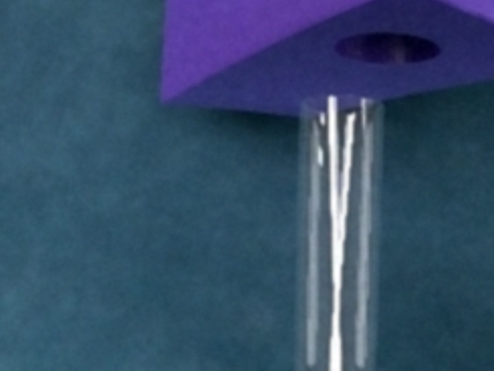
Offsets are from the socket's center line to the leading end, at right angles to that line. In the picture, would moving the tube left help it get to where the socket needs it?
No
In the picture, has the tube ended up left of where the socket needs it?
Yes
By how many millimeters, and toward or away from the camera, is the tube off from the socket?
2.7 mm away from the camera.
